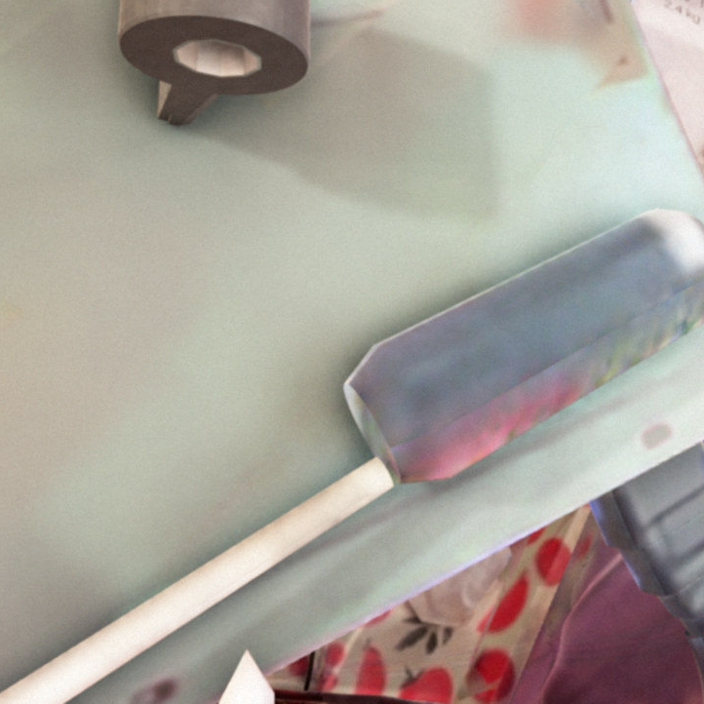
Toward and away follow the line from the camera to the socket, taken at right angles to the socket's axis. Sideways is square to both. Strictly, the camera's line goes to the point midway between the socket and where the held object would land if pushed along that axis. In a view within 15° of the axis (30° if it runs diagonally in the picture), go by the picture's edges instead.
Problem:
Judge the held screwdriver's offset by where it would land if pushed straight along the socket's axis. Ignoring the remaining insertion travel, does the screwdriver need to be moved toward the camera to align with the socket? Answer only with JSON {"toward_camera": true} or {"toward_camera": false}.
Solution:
{"toward_camera": false}
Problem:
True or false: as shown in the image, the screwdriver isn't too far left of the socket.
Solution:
True
